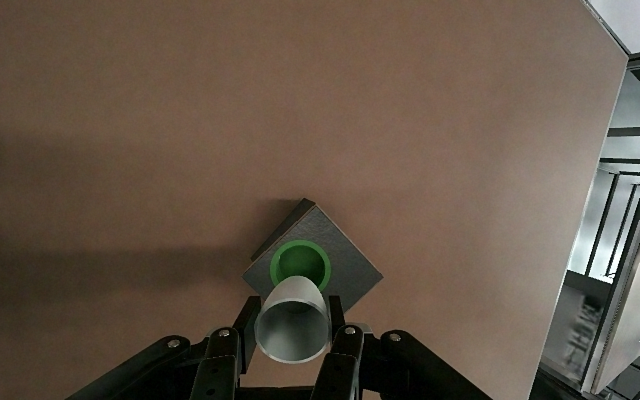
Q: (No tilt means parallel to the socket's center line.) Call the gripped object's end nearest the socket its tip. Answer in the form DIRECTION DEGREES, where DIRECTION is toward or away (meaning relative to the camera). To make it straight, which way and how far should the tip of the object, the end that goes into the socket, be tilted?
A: away 11.8
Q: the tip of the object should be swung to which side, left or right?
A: right
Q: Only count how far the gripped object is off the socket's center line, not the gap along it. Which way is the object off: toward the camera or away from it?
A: Away from the camera, 4.3 mm.
